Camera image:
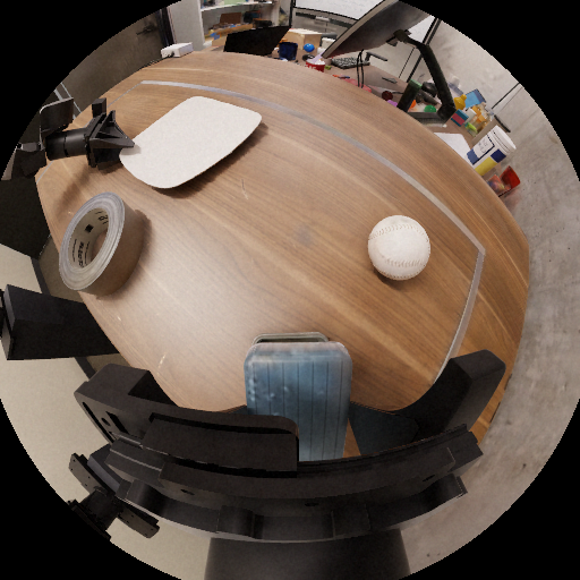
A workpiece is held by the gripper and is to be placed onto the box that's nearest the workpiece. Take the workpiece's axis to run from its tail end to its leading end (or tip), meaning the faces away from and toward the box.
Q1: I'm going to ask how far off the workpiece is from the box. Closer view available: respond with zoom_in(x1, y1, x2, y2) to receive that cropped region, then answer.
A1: zoom_in(160, 280, 410, 530)
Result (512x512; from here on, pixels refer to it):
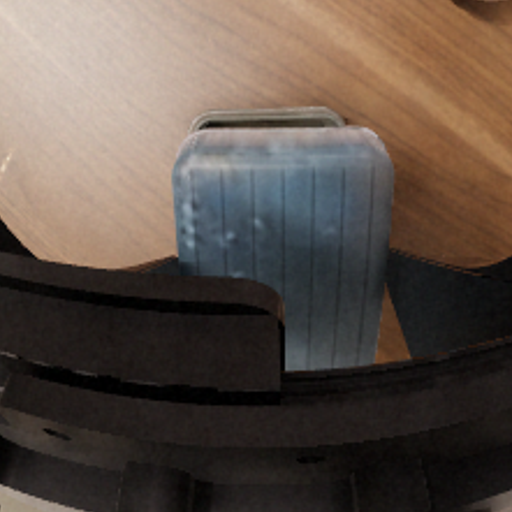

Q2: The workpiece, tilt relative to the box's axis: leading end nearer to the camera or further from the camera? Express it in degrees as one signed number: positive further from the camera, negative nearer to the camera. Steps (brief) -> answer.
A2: Leading end at [282, 268]
20 mm back along its center line: [283, 296]
If it were straight, that would be at [288, 288]
The difference has a component of 7.0 px further from the camera
At about 2.38 px/mm, that's 7.0 / 2.38 = 2.9 mm
Its tail end leans asin(2.9 / 20) = 8° that way, so its leading end points nearer to the camera
Answer: -8

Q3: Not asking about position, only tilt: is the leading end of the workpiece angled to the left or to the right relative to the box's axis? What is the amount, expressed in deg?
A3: 8° right

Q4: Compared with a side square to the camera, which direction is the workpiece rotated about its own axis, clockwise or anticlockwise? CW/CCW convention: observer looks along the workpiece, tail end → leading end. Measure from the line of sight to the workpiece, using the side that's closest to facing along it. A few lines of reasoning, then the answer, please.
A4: Across its leading end, its midline runs from [185, 266] to [378, 262]
Square to the camera, that would run from [185, 269] to [378, 259]
So it's rolled about 2° clockwise
Answer: clockwise

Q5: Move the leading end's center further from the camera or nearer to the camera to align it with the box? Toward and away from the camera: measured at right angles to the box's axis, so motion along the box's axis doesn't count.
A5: nearer

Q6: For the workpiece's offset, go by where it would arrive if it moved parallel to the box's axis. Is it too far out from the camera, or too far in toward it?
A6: Too far out from the camera, 4.3 mm.

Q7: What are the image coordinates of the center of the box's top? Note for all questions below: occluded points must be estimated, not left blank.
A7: [271, 231]

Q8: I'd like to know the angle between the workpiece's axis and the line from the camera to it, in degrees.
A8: 32

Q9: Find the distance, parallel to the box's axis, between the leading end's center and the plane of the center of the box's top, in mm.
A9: Can't tell exactly from this far: probably 20 to 43 mm. A closer look would help.

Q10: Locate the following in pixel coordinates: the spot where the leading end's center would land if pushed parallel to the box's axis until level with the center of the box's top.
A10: [272, 239]
